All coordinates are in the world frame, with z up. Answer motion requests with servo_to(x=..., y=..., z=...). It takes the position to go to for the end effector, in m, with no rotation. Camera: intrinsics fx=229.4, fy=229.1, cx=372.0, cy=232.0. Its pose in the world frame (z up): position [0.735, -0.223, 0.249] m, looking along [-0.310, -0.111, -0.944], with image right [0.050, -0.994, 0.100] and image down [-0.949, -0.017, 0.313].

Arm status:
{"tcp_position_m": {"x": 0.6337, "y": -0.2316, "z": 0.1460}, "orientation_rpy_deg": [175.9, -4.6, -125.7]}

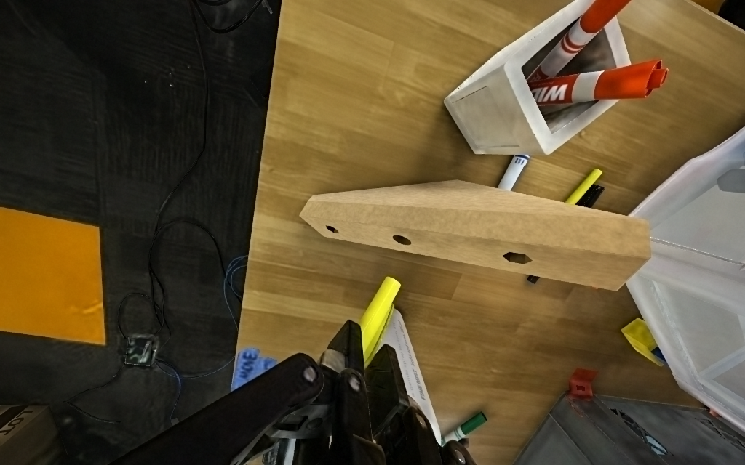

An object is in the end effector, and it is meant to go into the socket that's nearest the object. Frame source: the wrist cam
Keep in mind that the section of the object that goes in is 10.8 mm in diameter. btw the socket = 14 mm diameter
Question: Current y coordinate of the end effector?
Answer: -0.2316

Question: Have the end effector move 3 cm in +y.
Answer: servo_to(x=0.6337, y=-0.2016, z=0.1460)
